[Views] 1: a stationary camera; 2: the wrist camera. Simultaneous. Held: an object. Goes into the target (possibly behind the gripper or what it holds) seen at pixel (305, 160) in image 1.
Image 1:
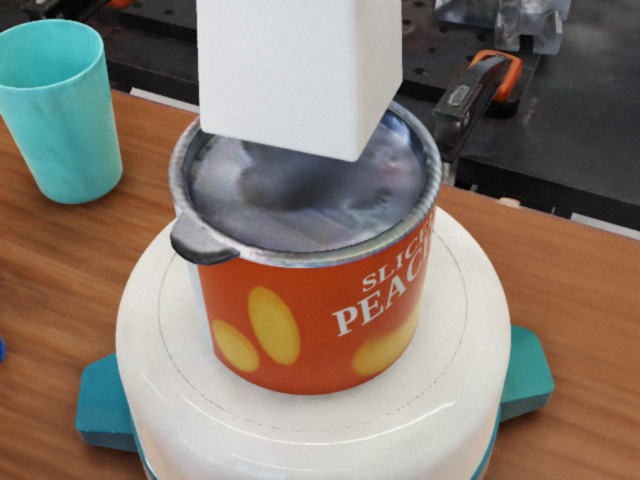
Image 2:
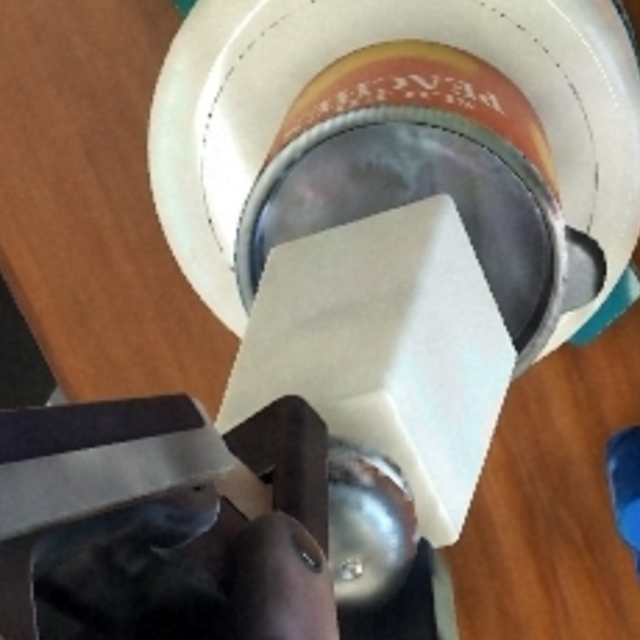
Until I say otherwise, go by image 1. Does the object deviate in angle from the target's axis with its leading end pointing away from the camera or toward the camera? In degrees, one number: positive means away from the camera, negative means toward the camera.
-7
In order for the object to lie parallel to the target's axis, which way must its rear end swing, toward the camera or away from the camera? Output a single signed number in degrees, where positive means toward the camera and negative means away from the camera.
7
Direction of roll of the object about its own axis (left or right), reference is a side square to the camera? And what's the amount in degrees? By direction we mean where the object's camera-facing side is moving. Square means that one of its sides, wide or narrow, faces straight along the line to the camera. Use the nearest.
left, 22°
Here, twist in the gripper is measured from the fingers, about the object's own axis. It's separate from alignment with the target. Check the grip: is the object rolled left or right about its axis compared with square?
left
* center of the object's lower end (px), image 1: (305, 107)
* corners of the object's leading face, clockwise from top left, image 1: (263, 60), (403, 84), (357, 165), (198, 133)
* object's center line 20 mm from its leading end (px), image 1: (304, 22)
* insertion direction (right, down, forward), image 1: [0.01, 0.67, 0.74]
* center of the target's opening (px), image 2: (402, 270)
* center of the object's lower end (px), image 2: (396, 301)
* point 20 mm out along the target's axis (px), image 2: (397, 313)
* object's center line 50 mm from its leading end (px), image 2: (350, 460)
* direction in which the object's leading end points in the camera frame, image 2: [0.07, -0.53, 0.85]
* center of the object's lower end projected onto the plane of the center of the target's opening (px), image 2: (400, 270)
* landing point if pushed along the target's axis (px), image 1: (307, 159)
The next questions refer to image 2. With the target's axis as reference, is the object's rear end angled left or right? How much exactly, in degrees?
left, 4°
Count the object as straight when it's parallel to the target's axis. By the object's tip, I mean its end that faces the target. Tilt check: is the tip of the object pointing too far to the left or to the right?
right
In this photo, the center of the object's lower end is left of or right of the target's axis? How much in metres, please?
0.000 m
